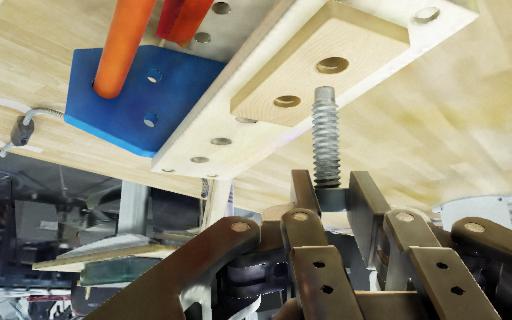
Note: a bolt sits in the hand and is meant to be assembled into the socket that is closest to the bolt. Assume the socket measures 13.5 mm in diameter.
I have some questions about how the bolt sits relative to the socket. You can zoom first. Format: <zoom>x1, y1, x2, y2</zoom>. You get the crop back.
<zoom>250, 20, 420, 190</zoom>
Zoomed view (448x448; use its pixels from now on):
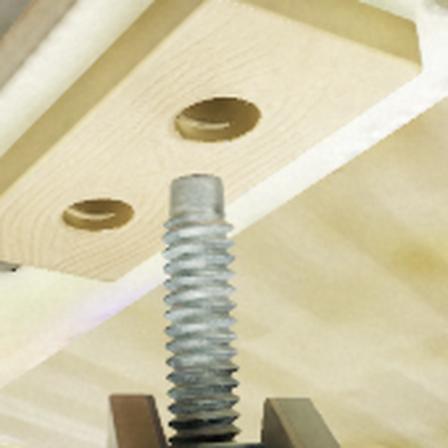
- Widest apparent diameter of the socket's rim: 86 px
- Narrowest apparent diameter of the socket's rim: 45 px
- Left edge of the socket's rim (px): (174, 127)
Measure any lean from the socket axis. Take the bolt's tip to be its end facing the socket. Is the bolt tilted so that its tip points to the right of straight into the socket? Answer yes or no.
yes
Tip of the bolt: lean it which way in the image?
Left
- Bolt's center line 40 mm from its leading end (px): (204, 433)
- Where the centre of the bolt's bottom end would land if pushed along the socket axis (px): (191, 123)
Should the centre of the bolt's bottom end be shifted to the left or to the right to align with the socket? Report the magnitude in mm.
Right, 4 mm
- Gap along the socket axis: 10 mm
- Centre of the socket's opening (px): (217, 121)
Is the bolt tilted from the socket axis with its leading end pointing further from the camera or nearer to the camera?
Nearer
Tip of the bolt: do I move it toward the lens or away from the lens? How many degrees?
Away from the lens, 15°
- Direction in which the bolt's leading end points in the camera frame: [-0.02, -1.00, 0.08]
